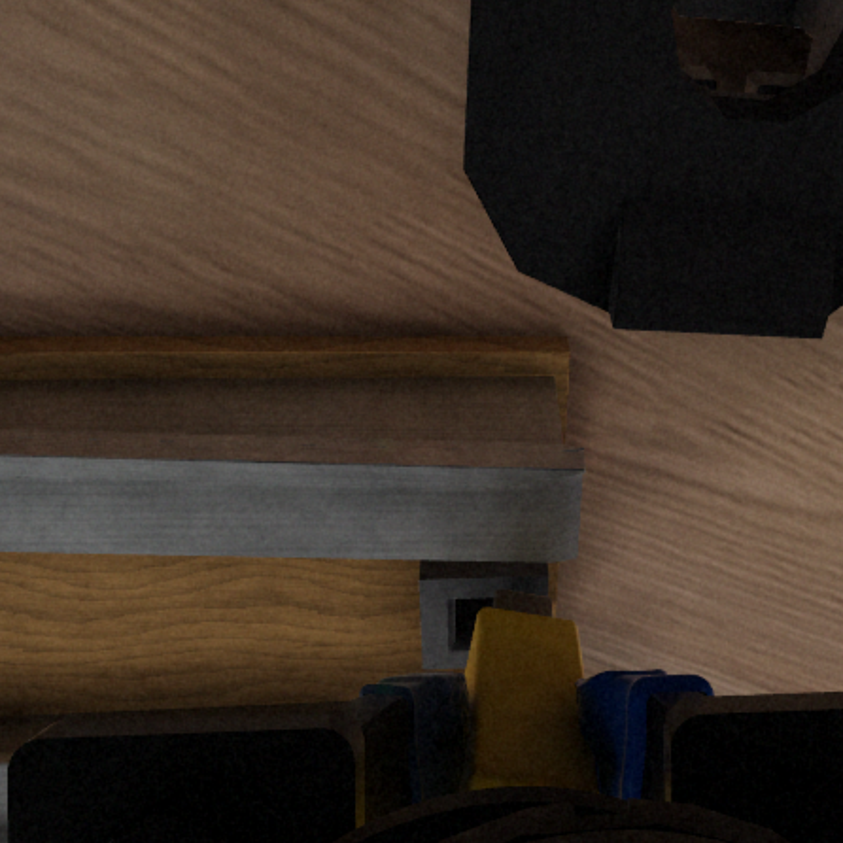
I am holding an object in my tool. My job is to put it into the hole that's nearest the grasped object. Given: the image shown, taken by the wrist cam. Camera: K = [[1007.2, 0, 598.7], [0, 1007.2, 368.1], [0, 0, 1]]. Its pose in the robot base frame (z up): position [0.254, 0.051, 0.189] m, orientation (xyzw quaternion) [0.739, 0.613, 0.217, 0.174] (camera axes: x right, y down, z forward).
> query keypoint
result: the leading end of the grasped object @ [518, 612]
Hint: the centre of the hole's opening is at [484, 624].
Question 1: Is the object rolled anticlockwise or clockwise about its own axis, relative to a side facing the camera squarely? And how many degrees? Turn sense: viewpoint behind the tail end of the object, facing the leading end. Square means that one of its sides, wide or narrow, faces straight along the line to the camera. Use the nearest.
13 deg clockwise

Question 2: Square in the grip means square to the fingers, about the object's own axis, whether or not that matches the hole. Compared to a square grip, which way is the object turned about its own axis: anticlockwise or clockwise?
clockwise

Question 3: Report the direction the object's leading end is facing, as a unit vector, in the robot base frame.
[0.31, -0.04, -0.95]

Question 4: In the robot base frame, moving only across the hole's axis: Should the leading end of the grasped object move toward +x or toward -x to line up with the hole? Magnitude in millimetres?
6 mm +x

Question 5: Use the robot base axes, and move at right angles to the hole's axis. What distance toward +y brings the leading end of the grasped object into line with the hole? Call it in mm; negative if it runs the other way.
-9

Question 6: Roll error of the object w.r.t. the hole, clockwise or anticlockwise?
clockwise

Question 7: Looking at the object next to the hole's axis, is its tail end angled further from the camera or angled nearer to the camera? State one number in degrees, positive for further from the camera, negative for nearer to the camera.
-18

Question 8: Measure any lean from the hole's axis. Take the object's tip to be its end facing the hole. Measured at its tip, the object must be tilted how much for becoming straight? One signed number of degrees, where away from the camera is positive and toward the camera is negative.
-18°

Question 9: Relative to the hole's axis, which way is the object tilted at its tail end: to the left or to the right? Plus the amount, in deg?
1 deg left

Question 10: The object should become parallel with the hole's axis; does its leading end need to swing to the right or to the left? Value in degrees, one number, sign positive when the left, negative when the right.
1

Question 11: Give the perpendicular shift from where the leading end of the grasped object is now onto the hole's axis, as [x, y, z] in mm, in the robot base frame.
[5.9, -8.7, 0.0]

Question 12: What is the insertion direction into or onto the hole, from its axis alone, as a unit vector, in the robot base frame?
[0.00, 0.00, -1.00]

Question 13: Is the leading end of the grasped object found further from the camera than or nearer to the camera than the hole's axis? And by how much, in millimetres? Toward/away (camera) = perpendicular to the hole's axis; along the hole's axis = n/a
7 mm nearer

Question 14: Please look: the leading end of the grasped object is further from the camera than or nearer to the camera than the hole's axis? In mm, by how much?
7 mm nearer

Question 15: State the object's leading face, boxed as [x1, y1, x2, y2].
[488, 585, 547, 638]

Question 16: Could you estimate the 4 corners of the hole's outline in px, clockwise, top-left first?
[449, 600], [518, 598], [517, 647], [450, 649]

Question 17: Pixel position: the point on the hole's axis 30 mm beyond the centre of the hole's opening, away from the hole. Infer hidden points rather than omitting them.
[486, 736]

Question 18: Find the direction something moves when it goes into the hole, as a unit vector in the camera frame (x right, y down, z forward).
[-0.11, -0.52, 0.84]

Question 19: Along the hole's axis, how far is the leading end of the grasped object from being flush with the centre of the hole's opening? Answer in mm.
4 mm

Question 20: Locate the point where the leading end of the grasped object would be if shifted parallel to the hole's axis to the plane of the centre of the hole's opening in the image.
[517, 598]

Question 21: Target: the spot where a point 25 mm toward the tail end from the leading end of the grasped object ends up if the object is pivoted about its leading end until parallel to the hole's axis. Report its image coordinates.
[523, 705]

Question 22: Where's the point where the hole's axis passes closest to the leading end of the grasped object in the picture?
[484, 638]

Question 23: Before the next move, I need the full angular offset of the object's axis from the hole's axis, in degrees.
18
